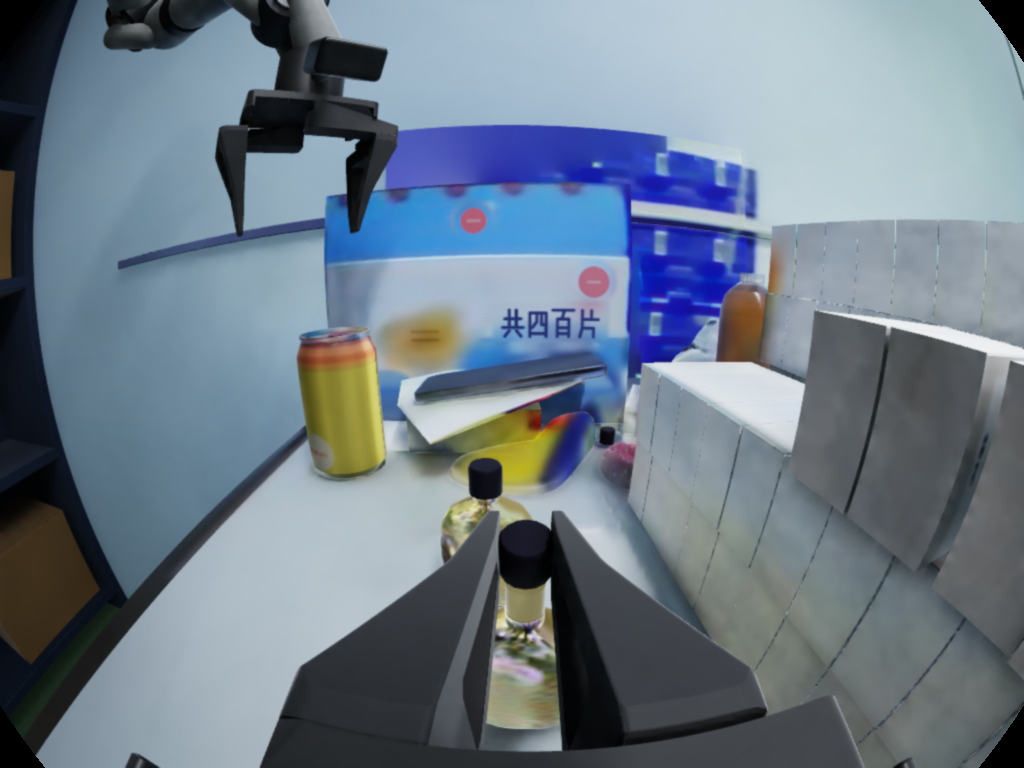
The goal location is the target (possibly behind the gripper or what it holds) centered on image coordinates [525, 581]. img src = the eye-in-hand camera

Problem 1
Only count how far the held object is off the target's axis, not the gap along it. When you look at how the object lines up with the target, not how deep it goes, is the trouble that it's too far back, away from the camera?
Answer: Yes
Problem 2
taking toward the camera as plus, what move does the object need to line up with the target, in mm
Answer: +1.9 mm
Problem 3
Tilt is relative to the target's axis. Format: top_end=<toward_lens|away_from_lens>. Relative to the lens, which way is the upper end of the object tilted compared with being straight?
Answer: top_end=toward_lens
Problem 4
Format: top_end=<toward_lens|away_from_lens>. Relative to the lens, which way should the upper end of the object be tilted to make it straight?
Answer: top_end=away_from_lens
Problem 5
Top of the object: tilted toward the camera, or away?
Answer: Toward
